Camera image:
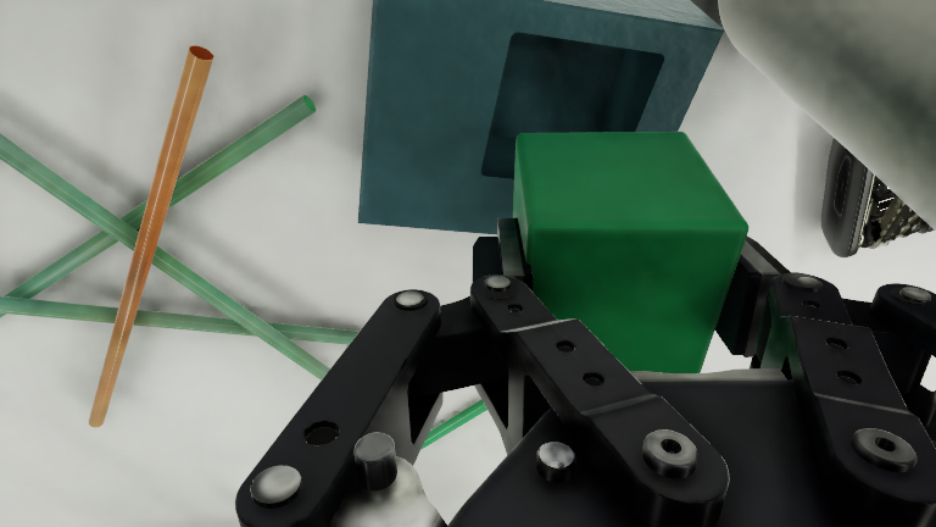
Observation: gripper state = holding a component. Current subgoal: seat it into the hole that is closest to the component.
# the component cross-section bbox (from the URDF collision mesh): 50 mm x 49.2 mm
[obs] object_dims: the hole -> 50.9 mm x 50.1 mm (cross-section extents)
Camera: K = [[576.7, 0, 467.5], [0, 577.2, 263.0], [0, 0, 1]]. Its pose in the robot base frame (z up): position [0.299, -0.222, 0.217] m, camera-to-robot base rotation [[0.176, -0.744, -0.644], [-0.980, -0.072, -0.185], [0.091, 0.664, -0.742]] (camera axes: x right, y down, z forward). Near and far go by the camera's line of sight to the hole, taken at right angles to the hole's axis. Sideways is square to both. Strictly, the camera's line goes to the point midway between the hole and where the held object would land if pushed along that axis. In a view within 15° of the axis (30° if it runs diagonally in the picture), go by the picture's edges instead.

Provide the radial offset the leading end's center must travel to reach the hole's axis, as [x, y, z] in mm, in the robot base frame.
[14.1, 5.6, 0.0]
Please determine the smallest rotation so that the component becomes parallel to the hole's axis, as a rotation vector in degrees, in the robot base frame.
[6, -3, 0]
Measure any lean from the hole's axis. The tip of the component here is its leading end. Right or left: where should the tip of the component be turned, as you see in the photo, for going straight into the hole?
left
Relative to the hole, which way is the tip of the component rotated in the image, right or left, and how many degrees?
Right, 3 degrees
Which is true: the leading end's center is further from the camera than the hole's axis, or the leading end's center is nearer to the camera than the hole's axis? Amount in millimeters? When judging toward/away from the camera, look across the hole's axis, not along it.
further, 15 mm
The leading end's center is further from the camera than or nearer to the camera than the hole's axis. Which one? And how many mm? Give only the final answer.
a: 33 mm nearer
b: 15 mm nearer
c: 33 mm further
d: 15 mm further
d
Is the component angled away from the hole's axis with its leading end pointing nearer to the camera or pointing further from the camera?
further
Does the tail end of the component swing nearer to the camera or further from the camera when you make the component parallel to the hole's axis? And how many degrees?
further, 7°
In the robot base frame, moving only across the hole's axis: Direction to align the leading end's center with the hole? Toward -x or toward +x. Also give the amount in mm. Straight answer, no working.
+x, 14 mm
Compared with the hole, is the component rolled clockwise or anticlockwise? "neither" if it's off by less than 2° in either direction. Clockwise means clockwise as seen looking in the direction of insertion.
anticlockwise
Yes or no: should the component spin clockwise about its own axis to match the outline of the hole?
yes
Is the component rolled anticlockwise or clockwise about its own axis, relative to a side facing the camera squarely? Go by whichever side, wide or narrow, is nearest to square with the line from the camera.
clockwise
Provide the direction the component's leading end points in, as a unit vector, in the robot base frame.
[-0.06, -0.11, -0.99]
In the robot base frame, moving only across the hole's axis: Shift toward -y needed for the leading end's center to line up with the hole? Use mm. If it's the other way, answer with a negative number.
-6
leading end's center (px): [590, 204]
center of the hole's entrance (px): [567, 118]
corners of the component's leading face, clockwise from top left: [516, 130], [686, 129], [654, 266], [510, 267]
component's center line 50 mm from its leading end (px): [623, 310]
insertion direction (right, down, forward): [-0.09, -0.66, 0.74]
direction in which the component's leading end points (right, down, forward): [0.01, -0.61, 0.79]
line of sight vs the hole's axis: 31°
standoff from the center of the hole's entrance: 28 mm
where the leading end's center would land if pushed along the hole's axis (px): [570, 157]
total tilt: 7°
